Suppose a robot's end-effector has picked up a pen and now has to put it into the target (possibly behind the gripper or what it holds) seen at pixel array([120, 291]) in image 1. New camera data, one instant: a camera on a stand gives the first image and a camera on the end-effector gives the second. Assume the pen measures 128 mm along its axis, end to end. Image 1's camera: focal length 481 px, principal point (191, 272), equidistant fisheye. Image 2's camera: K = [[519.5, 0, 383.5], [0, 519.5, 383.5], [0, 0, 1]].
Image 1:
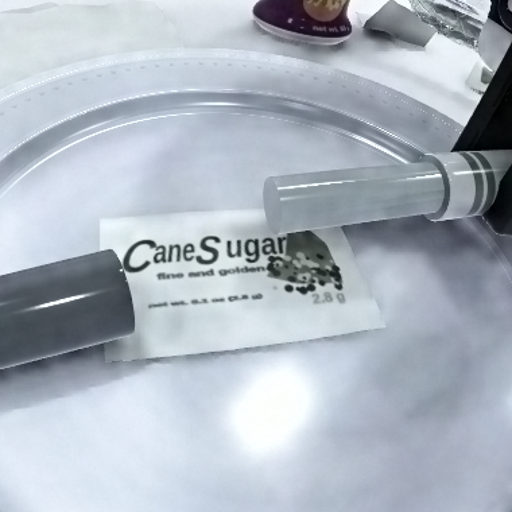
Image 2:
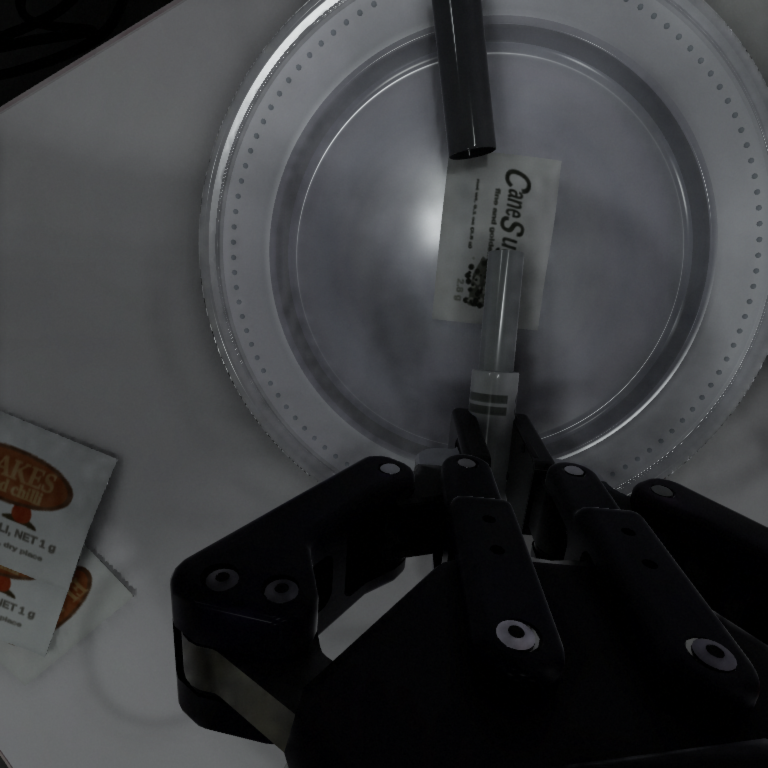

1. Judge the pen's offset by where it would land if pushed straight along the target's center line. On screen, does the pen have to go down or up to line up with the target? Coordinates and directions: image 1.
Down
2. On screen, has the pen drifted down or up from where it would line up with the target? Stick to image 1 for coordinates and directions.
Up
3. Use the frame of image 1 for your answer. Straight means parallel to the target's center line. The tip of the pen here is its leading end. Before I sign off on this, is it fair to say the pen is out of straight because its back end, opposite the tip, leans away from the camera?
No
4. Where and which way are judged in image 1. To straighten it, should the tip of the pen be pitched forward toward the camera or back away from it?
The tip should be pitched forward toward the camera.
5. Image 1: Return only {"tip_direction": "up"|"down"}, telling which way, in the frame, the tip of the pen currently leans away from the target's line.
{"tip_direction": "up"}
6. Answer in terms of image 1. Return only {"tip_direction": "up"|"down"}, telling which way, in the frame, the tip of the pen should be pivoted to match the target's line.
{"tip_direction": "down"}
